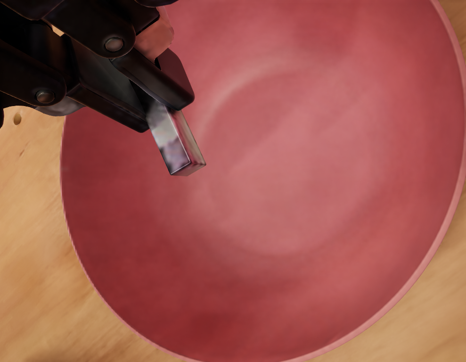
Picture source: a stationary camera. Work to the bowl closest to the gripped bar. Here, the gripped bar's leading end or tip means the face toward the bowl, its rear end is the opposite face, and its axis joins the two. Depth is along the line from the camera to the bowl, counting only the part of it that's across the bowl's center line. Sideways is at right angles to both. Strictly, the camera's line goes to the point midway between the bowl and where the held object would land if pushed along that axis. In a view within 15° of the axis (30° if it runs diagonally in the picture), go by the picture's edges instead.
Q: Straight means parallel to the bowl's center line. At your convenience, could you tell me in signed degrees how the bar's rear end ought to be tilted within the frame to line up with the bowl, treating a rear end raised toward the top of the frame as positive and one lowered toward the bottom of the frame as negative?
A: +4°

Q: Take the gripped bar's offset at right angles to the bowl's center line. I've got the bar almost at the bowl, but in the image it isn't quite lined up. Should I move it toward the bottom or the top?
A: bottom

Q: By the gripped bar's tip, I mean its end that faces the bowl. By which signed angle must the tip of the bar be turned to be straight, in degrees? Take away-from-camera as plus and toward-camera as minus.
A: -7°

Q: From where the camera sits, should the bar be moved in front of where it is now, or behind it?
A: in front

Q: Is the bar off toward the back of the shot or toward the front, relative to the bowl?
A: Toward the back

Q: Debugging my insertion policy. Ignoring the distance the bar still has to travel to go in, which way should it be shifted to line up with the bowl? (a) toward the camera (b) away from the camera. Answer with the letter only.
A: a
